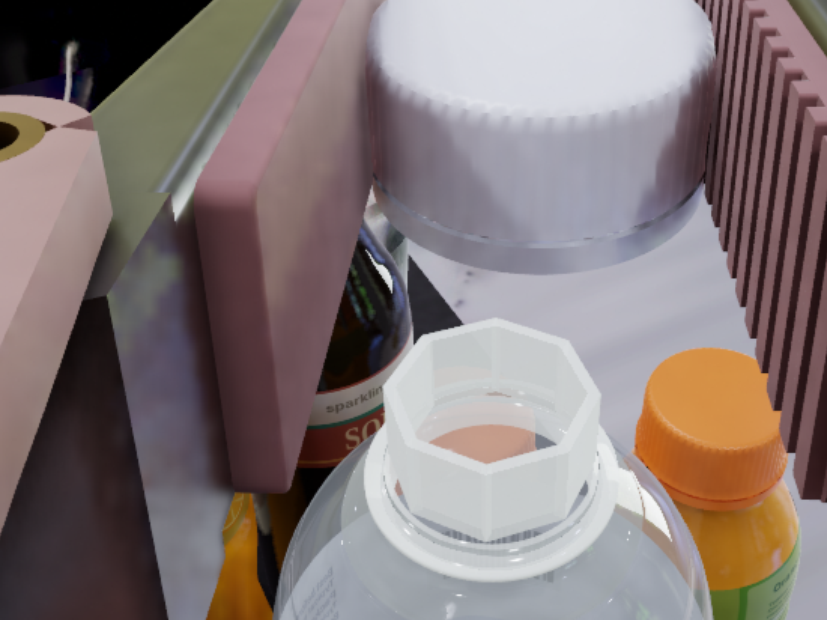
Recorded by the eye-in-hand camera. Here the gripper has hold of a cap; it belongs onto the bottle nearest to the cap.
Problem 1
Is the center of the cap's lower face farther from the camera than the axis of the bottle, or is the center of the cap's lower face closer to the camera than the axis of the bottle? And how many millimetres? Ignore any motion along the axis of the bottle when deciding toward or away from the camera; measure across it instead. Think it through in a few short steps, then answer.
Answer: Lower end at x=536, y=171, bottle at x=491, y=390
Gap along the axis ≈ 35.1 mm
Pushed straight on, it lands at x=529, y=433
Its miss has a component of 42.3 px closer to the camera
Scale that way ≈ 6.48 px/mm
Offset = 42.3 / 6.48 = 6.5 mm
Final answer: closer, 6.5 mm

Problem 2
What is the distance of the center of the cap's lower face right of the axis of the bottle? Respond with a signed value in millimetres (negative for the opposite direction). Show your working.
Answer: Lower end at x=536, y=171, bottle at x=491, y=390
Gap along the axis ≈ 35.1 mm
Pushed straight on, it lands at x=529, y=433
Its miss has a component of 38.3 px right
Scale that way ≈ 8.84 px/mm
Offset = 38.3 / 8.84 = 4.3 mm
Final answer: 4.3

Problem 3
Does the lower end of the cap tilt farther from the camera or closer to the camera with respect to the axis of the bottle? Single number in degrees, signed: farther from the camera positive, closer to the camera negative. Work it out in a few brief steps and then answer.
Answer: If it were straight, the cap would be seen about 56° from end-on
It's seen about 56° from end-on
Its upper end leans 56 - 56 = 0°
Final answer: 0
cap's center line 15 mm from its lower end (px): x=539, y=22
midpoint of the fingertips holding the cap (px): x=536, y=26
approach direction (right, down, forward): [0.01, 0.79, 0.61]
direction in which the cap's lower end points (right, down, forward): [0.01, 0.80, 0.60]
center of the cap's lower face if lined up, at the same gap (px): x=491, y=132
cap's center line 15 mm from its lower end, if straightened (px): x=540, y=23
